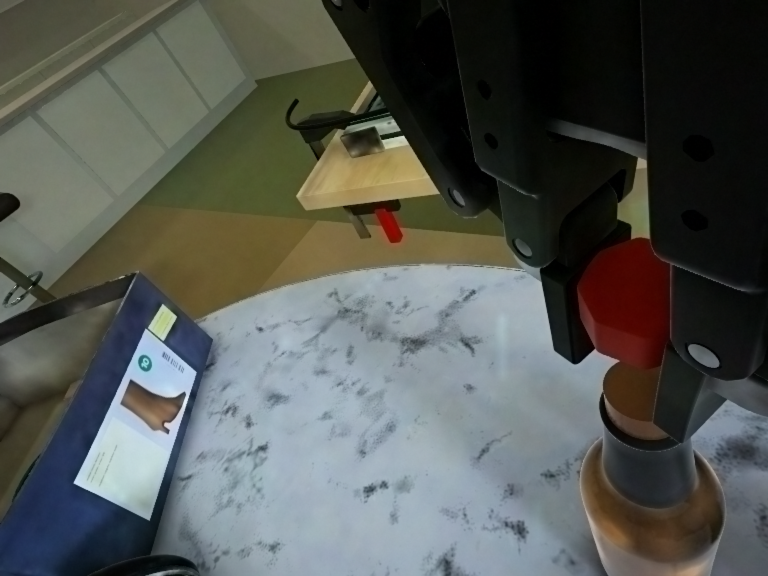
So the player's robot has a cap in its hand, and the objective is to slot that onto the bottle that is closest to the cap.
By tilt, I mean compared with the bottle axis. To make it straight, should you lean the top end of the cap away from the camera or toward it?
away
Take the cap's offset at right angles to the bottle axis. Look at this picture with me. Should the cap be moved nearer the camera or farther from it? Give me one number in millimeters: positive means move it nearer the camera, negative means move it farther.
-4.3 mm
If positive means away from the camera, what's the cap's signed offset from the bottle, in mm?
-4.3 mm
